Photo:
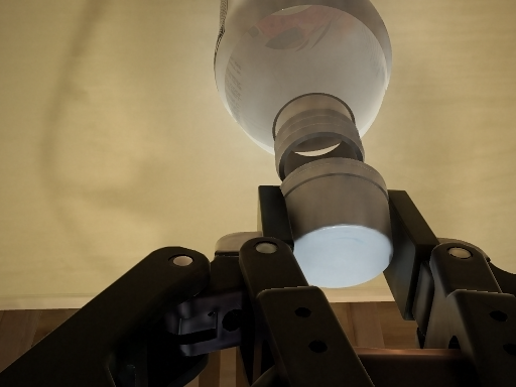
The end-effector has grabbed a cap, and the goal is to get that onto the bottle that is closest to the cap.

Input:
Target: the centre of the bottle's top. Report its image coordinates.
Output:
(321, 167)
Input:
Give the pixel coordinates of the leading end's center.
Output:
(331, 196)
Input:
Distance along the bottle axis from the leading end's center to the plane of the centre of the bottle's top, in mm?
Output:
3.5 mm
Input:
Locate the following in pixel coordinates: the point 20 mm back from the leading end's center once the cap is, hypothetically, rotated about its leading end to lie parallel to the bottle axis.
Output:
(340, 243)
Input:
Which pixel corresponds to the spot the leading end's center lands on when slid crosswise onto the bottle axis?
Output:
(322, 174)
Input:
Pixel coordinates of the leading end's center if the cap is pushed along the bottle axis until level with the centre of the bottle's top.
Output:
(329, 189)
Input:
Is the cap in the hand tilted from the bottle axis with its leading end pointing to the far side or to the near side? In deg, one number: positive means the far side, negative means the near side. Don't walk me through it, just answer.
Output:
-7
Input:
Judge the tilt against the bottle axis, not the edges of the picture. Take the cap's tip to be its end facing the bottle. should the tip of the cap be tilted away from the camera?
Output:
yes
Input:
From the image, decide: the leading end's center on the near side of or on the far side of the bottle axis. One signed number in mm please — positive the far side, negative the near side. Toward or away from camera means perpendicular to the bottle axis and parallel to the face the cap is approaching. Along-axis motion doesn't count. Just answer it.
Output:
8.9
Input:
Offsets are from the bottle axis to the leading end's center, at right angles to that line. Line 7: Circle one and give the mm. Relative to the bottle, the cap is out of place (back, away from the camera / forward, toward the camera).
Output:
Back, away from the camera, 8.9 mm
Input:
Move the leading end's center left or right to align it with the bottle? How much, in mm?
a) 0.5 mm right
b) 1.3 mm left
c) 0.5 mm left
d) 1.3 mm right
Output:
b
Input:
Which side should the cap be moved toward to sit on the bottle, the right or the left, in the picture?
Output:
left
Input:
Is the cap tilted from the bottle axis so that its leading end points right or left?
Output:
Right
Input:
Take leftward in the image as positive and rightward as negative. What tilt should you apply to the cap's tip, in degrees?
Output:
3°
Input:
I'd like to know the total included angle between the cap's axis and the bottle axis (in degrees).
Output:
8 deg
